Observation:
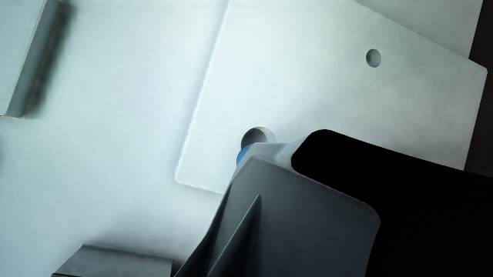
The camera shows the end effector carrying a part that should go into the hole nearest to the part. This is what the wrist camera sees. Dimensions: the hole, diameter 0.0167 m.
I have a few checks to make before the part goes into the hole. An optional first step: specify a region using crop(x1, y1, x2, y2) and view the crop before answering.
crop(200, 60, 330, 190)
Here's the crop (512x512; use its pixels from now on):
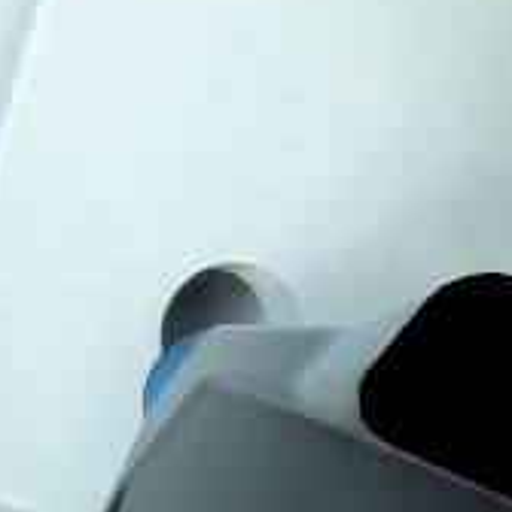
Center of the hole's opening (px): [235, 337]
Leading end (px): [212, 400]
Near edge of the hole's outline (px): [164, 315]
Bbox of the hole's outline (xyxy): [161, 262, 306, 413]
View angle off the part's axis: 17°
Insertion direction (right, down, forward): [-0.22, -0.01, 0.98]
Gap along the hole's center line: 1 mm
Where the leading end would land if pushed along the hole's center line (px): [209, 399]

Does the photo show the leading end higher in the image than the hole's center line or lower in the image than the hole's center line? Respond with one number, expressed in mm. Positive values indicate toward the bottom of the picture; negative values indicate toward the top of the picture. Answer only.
7

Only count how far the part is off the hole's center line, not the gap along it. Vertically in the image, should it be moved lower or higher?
Higher

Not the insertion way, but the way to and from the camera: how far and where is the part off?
1 mm too close to the camera
